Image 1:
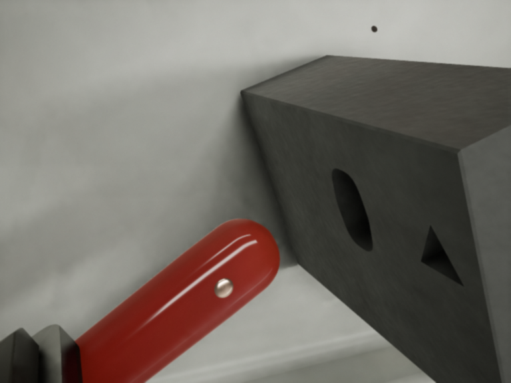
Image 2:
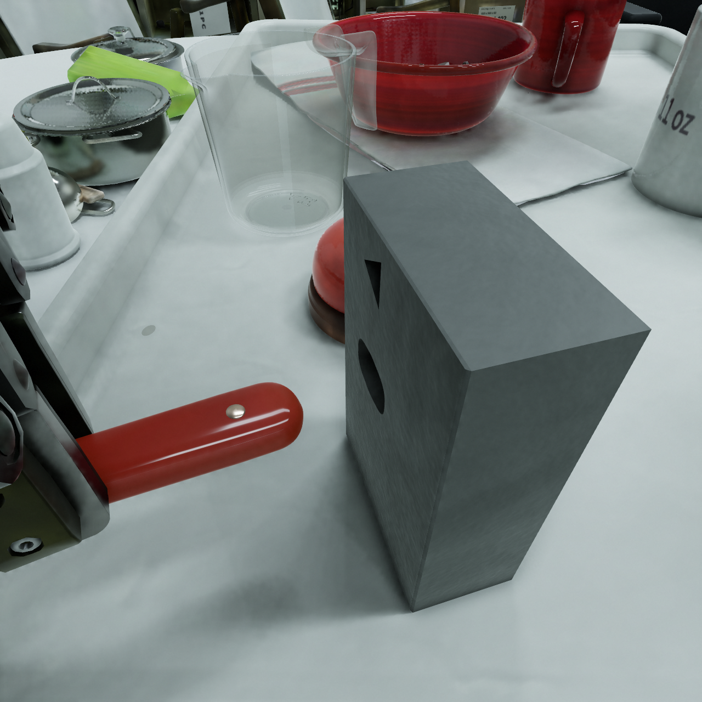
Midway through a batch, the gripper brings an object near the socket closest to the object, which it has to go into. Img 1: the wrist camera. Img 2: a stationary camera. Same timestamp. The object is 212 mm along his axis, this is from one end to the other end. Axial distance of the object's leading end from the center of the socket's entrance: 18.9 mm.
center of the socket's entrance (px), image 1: [351, 210]
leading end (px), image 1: [271, 235]
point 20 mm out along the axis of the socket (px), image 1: [277, 247]
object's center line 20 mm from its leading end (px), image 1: [203, 288]
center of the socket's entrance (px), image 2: [370, 375]
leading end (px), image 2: [300, 405]
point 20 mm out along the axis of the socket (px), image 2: [294, 392]
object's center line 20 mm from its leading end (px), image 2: [224, 429]
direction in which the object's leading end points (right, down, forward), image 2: [0.89, -0.24, 0.39]
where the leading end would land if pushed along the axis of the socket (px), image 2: [369, 390]
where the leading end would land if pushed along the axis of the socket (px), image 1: [338, 202]
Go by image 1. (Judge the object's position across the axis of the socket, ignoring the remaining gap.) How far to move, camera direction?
5.2 mm toward the camera.
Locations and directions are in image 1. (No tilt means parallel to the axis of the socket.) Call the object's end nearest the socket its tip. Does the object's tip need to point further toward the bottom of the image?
Yes
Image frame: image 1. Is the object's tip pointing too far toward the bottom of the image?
No
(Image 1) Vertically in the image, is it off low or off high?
High
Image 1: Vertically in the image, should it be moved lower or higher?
Lower
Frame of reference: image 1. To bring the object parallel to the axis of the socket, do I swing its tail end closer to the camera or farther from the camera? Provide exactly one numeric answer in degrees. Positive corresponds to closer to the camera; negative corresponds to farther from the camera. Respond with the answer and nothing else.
-1
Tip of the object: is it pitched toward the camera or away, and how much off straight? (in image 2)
Away, 11°
